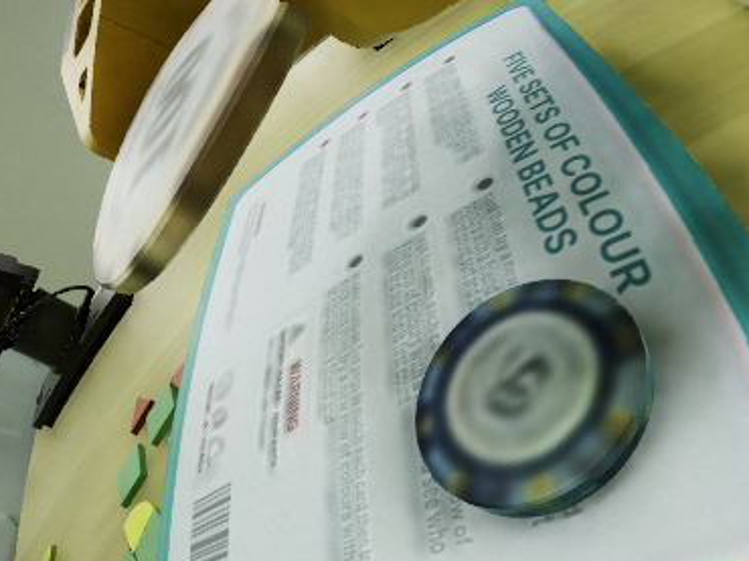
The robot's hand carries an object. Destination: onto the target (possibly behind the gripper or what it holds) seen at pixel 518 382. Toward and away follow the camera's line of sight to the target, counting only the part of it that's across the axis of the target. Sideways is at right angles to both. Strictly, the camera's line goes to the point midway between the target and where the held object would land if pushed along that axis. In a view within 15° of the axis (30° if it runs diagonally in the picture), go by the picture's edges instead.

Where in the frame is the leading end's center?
(196, 116)
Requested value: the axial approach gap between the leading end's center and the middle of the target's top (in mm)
56.9 mm
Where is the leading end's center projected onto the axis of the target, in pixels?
(213, 114)
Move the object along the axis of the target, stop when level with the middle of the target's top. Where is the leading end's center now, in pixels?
(480, 356)
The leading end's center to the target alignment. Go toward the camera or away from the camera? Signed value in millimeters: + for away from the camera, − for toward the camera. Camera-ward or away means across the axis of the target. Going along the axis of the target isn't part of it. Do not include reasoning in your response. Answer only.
-9.6
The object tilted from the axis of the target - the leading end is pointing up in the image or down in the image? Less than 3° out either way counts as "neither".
Up
